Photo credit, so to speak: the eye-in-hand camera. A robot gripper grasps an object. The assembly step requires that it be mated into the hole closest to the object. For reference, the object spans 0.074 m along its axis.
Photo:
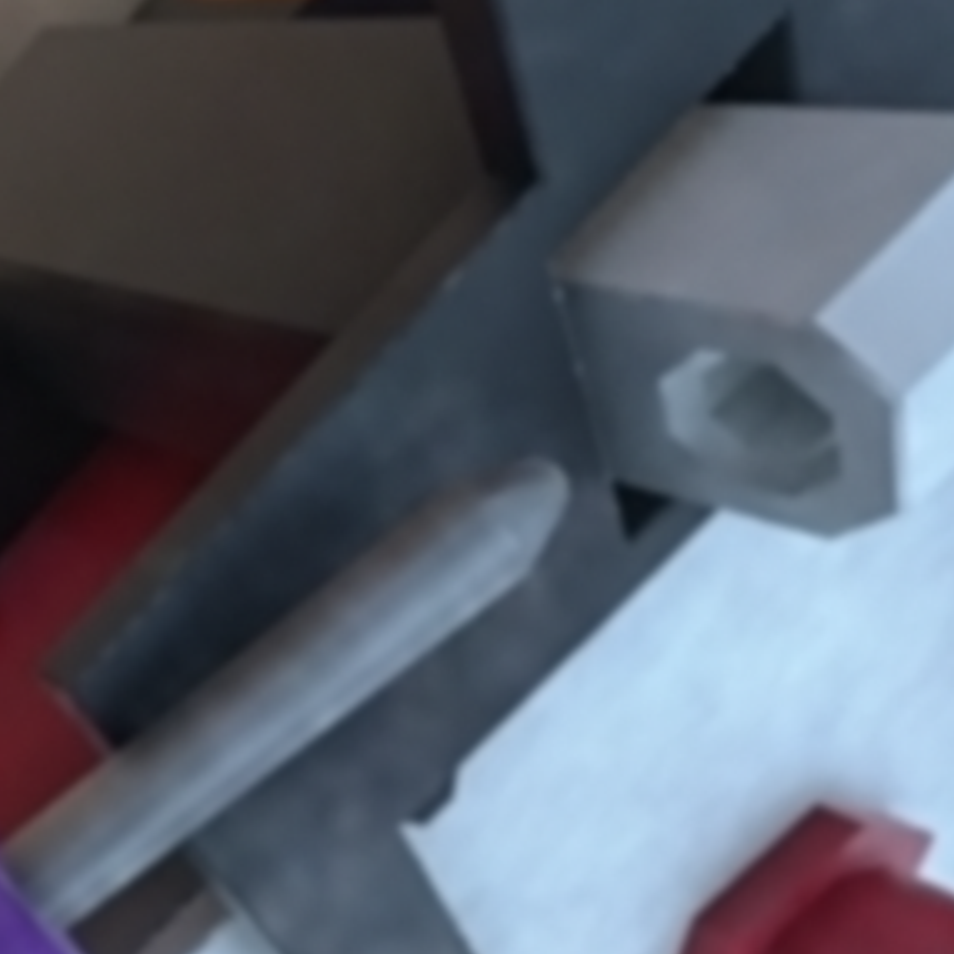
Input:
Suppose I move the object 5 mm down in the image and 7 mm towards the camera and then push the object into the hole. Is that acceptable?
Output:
No. That move goes the wrong way. Swing the object's tail end 8 degrees down in the image and 5 degrees towards the camera, pivoting on its leading end. Shift the object 5 mm down in the image and 7 mm away from the camera. Then slide it straight in.
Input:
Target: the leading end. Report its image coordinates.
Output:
(553, 477)
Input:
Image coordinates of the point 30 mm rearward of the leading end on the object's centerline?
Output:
(81, 848)
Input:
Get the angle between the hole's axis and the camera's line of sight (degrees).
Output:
61 degrees
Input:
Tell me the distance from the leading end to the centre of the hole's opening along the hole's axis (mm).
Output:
11 mm
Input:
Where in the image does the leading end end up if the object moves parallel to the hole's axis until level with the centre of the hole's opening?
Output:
(725, 303)
